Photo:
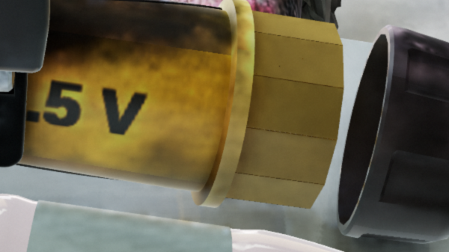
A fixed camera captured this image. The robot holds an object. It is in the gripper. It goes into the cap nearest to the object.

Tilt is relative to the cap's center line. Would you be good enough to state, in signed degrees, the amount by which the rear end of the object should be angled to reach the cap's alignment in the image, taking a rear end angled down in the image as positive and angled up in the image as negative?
-4°
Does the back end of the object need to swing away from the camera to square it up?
Yes
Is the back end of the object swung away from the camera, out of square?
No
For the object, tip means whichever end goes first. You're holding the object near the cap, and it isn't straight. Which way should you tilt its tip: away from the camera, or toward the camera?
toward
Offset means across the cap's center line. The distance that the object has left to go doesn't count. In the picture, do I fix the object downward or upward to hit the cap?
Fix it downward in the picture.
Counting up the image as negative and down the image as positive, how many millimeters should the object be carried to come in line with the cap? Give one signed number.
+1 mm
